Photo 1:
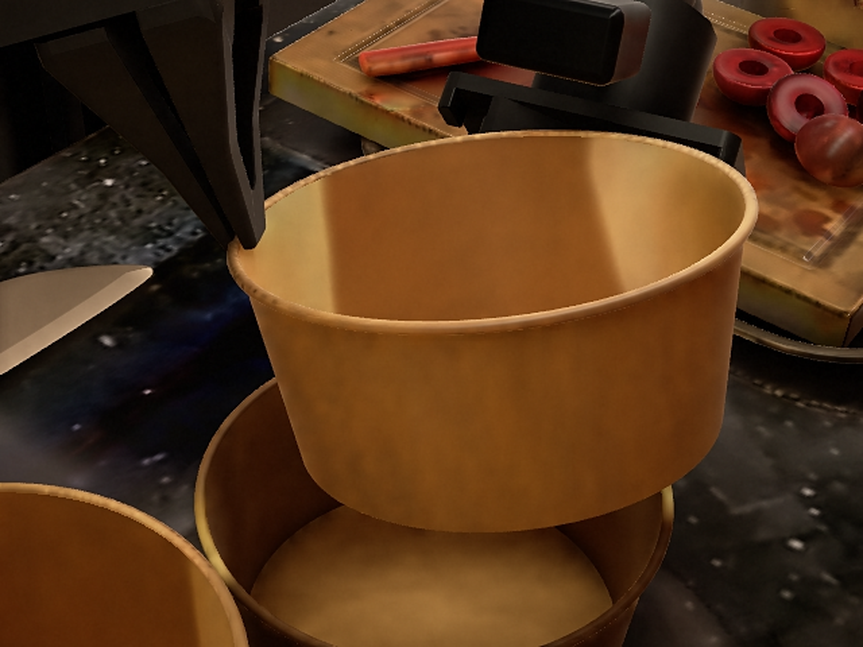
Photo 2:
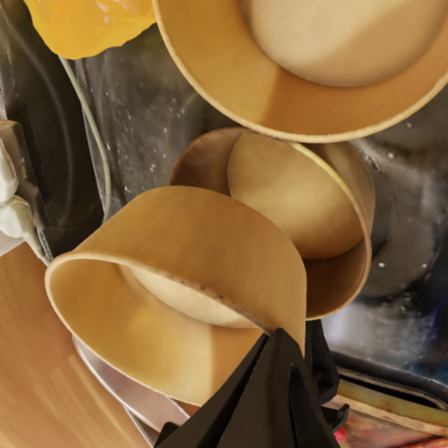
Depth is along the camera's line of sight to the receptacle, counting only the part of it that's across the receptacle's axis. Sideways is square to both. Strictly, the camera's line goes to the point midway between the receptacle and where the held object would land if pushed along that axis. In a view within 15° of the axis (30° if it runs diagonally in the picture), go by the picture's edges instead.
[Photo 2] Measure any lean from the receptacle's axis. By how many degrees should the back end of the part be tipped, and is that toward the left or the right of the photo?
15°, toward the left.

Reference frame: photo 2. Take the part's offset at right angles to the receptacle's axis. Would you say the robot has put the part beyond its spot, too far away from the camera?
Yes

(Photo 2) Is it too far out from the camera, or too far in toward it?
Too far out from the camera, 18.6 mm.

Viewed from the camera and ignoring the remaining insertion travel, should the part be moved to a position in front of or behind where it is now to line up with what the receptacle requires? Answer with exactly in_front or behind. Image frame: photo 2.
in_front

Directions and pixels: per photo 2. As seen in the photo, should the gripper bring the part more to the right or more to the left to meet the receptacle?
It should bring it more to the right.

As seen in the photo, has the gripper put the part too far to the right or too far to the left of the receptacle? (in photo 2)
It has put it too far to the left.

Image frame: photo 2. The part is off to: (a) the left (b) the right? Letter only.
a
